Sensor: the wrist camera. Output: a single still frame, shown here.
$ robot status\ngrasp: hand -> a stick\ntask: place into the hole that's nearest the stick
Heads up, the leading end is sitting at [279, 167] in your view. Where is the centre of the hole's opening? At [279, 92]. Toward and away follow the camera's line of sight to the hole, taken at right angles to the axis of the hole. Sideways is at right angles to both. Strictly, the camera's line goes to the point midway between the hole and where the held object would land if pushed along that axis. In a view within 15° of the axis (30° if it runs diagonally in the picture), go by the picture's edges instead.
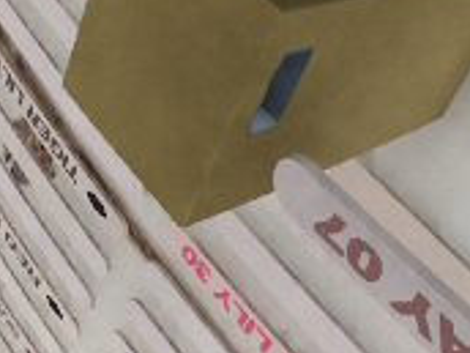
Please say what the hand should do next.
Swing the stick's rear end 4° away from the camera, pivoting on its leading end. Twist it 12° clockwise, as seen from its rear end. Move the stick 7.4 mm right. Then push it straight in.
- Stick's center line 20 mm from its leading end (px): [381, 266]

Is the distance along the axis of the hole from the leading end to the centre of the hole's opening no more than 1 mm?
No
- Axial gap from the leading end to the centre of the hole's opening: 7.2 mm
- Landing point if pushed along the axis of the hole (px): [245, 133]
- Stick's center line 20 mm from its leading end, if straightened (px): [384, 269]
